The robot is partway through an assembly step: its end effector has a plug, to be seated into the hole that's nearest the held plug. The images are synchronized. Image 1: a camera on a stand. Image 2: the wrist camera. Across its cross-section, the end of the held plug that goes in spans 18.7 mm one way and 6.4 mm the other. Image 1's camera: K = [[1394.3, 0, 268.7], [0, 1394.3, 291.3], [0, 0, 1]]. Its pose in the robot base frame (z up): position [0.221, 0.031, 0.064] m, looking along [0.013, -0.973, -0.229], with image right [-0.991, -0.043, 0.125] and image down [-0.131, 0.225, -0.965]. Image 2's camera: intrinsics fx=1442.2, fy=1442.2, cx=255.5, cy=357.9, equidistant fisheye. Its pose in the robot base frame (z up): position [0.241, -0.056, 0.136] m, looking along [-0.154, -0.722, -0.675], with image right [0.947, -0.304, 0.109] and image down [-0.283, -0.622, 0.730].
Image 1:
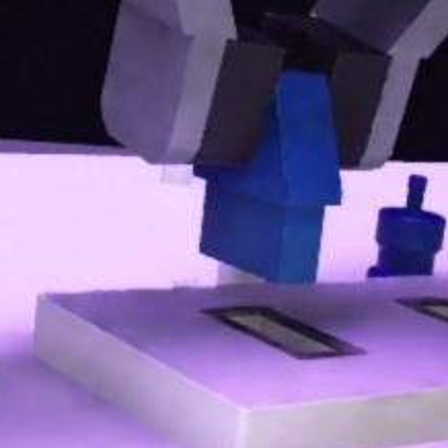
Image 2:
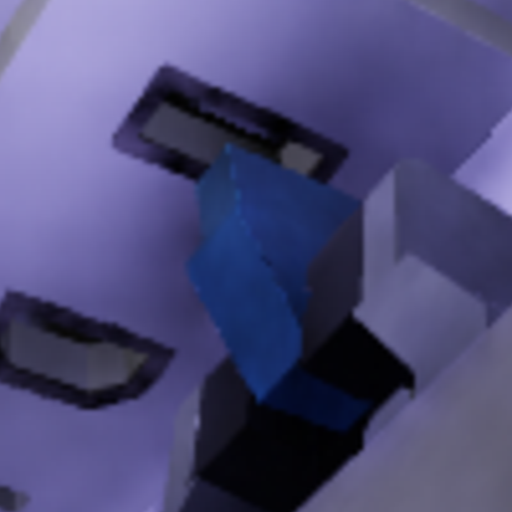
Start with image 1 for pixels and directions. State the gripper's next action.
Move the plug 4.5 mm right and 2.3 mm towards the camera. Then push it straight in.
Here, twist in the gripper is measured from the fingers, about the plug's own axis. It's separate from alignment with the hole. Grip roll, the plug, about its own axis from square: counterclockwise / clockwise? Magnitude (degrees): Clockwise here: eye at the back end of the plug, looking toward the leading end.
counterclockwise, 1°
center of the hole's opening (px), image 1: [280, 330]
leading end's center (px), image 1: [255, 267]
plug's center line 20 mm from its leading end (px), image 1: [272, 120]
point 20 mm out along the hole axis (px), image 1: [299, 185]
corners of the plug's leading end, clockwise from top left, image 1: [198, 252], [235, 251], [316, 282], [278, 284]
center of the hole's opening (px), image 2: [232, 147]
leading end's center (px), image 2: [287, 196]
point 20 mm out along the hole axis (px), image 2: [252, 275]
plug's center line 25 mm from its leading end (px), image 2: [324, 375]
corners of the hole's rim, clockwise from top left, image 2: [172, 87], [326, 156], [287, 202], [136, 137]
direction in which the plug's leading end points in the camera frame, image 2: [-0.12, -0.73, 0.67]
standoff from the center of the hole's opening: 7.8 mm
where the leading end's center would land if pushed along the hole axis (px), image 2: [278, 149]
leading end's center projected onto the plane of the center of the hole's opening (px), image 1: [248, 322]
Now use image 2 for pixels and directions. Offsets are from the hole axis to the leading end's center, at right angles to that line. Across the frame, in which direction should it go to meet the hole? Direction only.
left
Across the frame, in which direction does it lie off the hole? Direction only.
right
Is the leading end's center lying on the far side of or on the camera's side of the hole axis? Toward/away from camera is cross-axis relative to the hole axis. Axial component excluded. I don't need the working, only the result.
far side
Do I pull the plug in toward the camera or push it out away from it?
Pull it in toward the camera, 1.4 mm.
